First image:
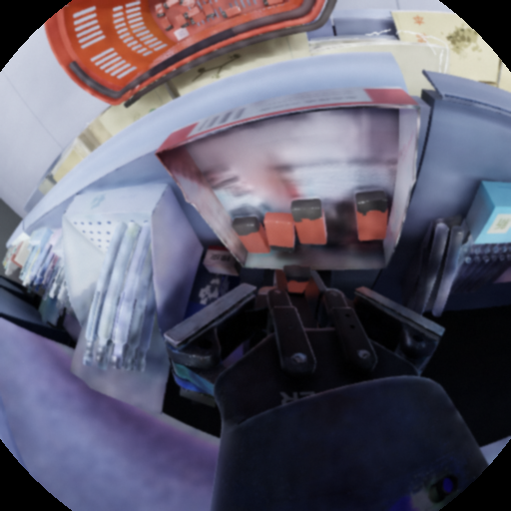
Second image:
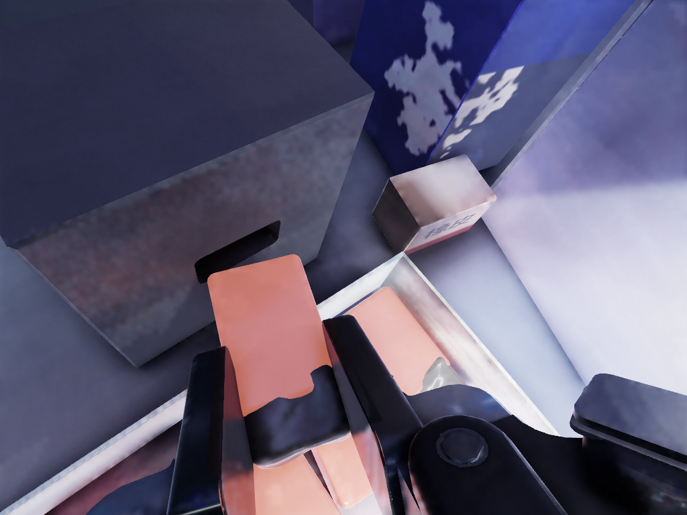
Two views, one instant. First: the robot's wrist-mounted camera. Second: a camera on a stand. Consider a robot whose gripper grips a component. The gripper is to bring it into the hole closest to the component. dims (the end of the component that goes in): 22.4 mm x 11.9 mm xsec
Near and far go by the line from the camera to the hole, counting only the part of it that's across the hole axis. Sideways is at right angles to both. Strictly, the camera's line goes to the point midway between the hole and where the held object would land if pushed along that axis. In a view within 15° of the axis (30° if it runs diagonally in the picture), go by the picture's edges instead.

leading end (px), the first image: (290, 286)
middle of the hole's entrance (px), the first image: (292, 290)
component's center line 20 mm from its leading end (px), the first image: (293, 280)
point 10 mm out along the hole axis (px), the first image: (290, 286)
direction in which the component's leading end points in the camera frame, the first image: [0.04, 0.40, 0.91]
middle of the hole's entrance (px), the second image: (240, 250)
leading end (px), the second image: (255, 271)
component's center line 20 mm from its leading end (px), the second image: (276, 345)
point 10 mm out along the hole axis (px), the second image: (262, 281)
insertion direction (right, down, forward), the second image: [-0.62, -0.75, 0.24]
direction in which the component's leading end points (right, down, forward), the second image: [-0.33, -0.83, 0.45]
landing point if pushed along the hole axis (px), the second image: (241, 251)
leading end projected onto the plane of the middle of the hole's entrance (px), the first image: (292, 289)
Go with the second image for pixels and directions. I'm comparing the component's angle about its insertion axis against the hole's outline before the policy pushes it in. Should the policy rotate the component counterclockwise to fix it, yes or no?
No.
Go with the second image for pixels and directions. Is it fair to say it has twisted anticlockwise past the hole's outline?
Yes
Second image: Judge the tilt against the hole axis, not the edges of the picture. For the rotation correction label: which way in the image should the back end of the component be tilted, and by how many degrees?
Right, 17.9°
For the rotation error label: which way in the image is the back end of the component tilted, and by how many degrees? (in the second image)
Left, 17.9°
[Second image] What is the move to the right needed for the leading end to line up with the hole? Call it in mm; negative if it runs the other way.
0.0
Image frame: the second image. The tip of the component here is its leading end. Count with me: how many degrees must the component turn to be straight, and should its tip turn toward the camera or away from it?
10.7 degrees, toward the camera.
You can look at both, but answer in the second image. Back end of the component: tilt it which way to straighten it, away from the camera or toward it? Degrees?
Away from the camera, 10.7°
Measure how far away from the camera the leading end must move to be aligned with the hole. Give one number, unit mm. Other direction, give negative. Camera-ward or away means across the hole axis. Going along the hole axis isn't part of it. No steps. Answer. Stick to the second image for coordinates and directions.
-0.8
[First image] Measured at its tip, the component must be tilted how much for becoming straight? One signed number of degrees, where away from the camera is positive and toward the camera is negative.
-16.0°
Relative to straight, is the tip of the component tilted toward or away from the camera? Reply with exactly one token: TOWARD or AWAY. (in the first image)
AWAY
